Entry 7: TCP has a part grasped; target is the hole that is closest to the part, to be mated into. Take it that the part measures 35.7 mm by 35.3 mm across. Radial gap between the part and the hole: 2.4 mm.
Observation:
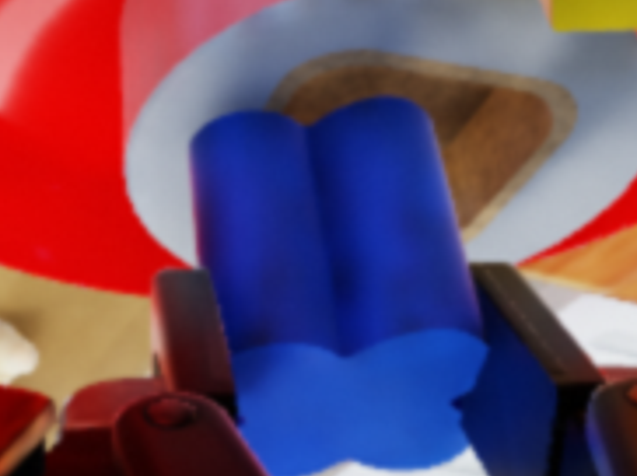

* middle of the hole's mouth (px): (387, 165)
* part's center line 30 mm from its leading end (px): (336, 352)
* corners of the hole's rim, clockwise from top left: (316, 53), (580, 101), (444, 254), (216, 221)
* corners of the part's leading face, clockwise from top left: (183, 114), (438, 89), (419, 247), (198, 267)
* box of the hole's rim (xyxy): [216, 53, 580, 254]
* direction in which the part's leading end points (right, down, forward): [-0.03, -0.78, 0.63]
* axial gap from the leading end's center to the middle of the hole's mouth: 1.8 mm
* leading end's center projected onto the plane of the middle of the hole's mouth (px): (307, 176)
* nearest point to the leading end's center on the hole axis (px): (389, 174)
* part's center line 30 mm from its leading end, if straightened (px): (332, 362)
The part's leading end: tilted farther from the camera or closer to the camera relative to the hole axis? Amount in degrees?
farther, 5°
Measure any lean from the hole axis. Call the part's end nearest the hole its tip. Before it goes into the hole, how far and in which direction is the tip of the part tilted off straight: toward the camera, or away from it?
5° away from the camera
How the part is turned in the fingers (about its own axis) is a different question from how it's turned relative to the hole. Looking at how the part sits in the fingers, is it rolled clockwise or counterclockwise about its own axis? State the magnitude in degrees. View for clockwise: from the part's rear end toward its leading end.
counterclockwise, 6°
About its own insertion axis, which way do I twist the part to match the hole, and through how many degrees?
Clockwise, through 22 degrees.
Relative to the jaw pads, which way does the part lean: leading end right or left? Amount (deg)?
0°
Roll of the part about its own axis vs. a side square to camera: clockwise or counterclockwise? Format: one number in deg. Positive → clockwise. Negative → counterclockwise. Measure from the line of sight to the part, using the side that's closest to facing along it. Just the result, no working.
6
